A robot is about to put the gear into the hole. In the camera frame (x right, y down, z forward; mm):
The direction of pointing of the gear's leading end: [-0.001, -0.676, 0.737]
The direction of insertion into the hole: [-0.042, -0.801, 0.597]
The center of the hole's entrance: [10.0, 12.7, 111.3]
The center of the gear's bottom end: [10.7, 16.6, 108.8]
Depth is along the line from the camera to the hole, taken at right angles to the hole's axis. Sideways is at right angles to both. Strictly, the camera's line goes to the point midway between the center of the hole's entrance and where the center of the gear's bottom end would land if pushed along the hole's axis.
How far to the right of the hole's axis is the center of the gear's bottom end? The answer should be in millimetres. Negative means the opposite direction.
0.5
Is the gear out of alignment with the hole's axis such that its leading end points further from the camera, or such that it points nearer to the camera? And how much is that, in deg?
11 degrees further
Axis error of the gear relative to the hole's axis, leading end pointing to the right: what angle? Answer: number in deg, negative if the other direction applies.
1
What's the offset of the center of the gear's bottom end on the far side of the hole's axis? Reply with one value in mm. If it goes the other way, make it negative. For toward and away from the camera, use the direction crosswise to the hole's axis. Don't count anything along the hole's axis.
0.4
